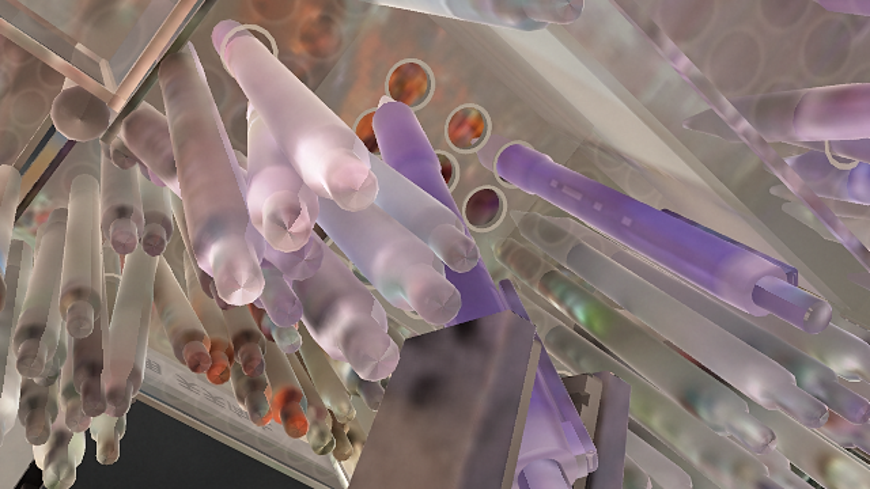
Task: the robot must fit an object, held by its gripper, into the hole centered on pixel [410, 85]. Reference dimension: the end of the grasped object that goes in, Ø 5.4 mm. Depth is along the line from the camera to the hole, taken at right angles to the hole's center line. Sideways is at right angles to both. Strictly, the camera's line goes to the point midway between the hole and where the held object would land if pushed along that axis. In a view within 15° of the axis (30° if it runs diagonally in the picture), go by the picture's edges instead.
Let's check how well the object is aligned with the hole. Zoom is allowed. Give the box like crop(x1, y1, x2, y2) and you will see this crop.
crop(310, 40, 480, 210)
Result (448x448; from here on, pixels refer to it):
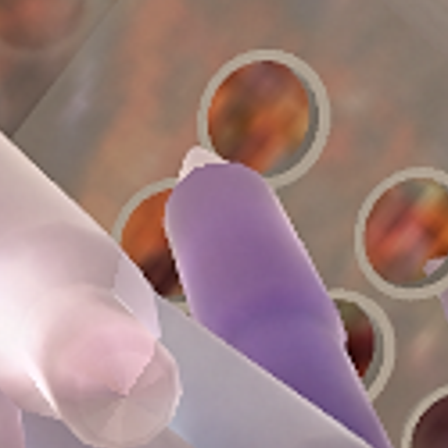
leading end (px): (195, 153)
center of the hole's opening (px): (264, 120)
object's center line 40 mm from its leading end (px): (267, 326)
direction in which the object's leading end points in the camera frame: [-0.19, -0.49, 0.85]
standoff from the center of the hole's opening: 3.7 mm
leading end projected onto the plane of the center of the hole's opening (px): (183, 147)
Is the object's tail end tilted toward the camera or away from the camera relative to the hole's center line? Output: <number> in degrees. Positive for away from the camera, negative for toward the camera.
-3
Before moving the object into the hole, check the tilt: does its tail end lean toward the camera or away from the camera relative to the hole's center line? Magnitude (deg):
toward, 3°
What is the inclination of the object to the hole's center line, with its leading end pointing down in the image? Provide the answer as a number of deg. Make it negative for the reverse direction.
-14
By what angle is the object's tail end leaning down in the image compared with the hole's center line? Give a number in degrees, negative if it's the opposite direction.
14
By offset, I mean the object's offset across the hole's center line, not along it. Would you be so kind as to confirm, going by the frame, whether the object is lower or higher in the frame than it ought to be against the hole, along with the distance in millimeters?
Lower, 5.8 mm
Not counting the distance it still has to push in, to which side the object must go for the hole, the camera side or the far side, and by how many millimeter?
To the far side, 6.3 mm.
